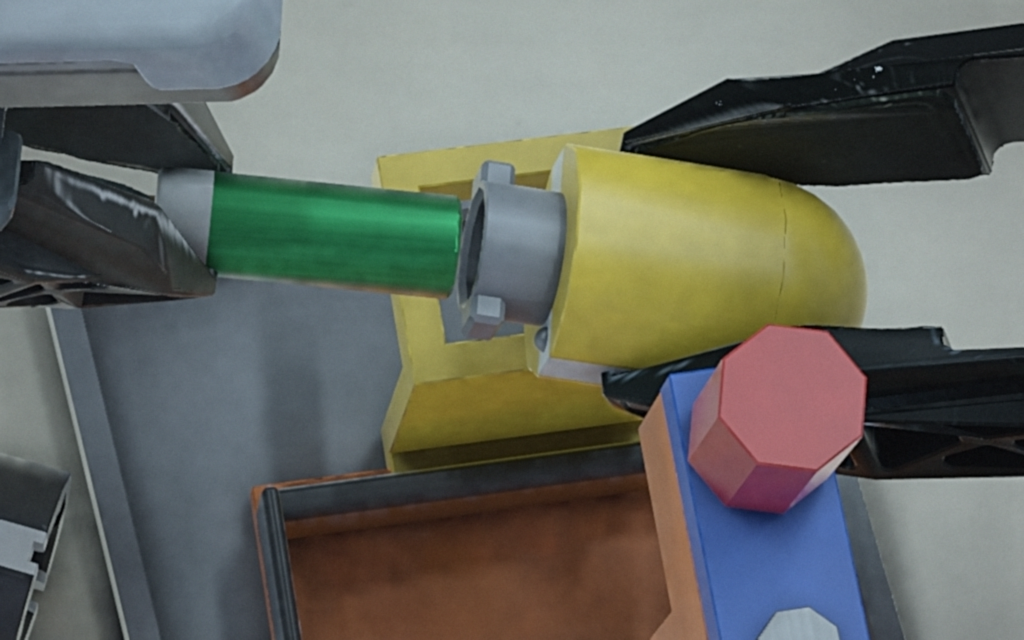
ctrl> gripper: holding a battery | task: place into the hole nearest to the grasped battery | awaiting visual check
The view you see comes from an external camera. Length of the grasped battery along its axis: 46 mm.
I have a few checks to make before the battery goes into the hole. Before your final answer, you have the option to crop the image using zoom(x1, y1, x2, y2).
zoom(150, 0, 600, 450)
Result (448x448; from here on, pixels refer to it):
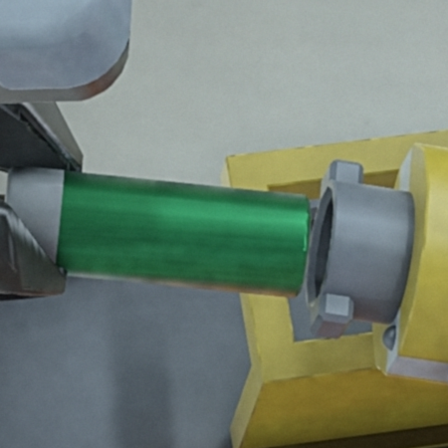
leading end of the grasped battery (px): [305, 247]
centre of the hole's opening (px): [320, 245]
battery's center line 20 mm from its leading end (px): [168, 233]
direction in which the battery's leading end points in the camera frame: [0.99, 0.10, 0.10]
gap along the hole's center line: 3.0 mm
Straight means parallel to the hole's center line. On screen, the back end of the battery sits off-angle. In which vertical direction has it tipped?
Down
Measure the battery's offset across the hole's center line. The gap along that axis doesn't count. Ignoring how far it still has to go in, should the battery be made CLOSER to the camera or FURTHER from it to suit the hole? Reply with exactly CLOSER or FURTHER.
FURTHER
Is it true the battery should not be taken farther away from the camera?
No
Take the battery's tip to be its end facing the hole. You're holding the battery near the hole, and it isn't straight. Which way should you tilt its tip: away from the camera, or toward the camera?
away
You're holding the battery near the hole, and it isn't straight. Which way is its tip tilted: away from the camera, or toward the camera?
toward
